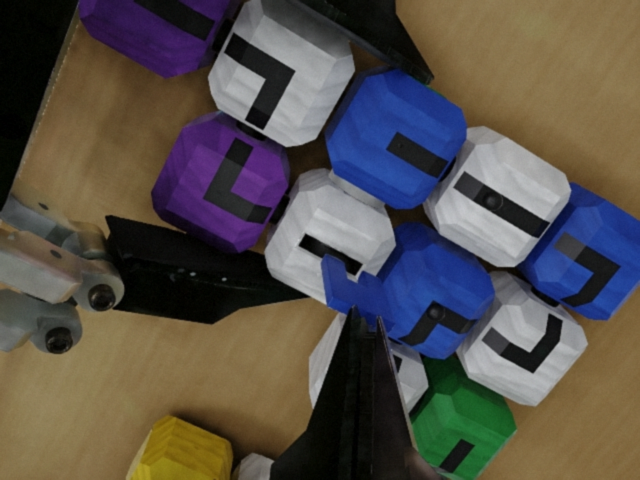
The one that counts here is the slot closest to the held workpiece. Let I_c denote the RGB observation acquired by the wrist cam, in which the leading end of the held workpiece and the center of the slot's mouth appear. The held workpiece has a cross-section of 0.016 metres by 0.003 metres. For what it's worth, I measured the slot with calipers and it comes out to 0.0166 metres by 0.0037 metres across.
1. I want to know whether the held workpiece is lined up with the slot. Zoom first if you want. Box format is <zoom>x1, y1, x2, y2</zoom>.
<zoom>260, 220, 450, 410</zoom>
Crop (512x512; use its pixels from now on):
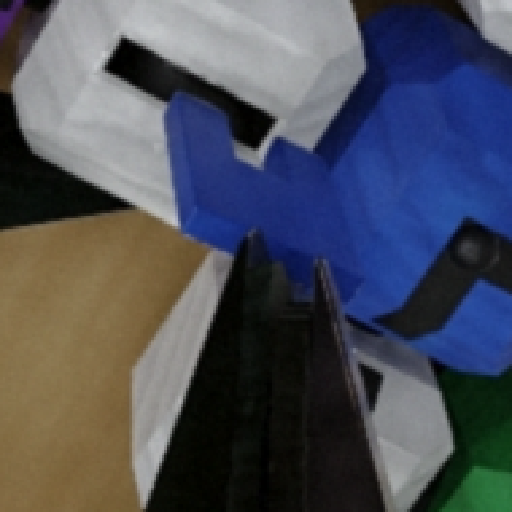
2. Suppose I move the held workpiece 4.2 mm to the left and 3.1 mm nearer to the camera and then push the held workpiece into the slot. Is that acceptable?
Not yet. Swing the held workpiece's rear end 6° nearer to the camera, pivoting on its leading end. Then make that move, and slide it straight in.
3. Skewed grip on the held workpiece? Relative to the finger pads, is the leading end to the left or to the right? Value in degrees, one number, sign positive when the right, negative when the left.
-15
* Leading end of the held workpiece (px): (241, 124)
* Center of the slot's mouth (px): (190, 96)
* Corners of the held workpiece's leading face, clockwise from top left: (176, 83), (315, 147), (304, 164), (165, 101)
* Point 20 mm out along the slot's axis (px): (201, 187)
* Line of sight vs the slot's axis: 22°
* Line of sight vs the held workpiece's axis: 29°
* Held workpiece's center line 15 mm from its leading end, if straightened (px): (254, 193)
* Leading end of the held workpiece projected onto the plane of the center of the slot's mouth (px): (240, 119)
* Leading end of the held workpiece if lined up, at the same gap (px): (191, 100)
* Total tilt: 6°
